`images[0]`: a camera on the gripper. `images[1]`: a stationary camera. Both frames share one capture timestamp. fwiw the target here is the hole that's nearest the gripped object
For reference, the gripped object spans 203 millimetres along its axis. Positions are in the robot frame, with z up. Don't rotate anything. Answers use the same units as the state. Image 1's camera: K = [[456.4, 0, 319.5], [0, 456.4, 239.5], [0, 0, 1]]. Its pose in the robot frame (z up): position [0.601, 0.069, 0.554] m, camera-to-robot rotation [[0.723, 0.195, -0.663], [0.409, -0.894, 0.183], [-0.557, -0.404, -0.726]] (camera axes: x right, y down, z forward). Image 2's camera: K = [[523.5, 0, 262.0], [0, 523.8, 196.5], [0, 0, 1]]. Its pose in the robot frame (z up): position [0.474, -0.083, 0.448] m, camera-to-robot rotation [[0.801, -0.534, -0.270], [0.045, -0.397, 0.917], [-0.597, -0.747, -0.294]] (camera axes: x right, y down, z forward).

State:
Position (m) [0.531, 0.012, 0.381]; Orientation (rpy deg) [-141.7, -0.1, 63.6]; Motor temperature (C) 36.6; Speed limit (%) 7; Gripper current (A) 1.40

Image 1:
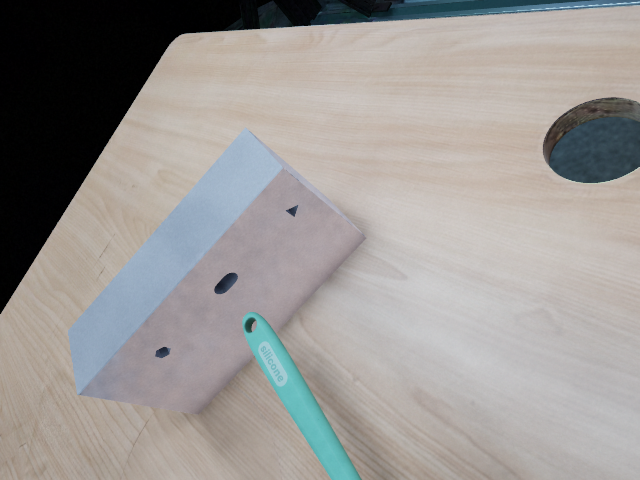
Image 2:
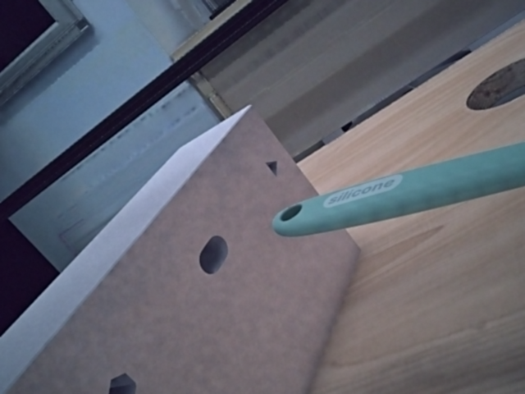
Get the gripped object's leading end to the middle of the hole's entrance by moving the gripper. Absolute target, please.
[0.504, 0.022, 0.380]

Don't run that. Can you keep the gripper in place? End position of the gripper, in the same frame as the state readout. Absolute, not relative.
[0.531, 0.012, 0.381]
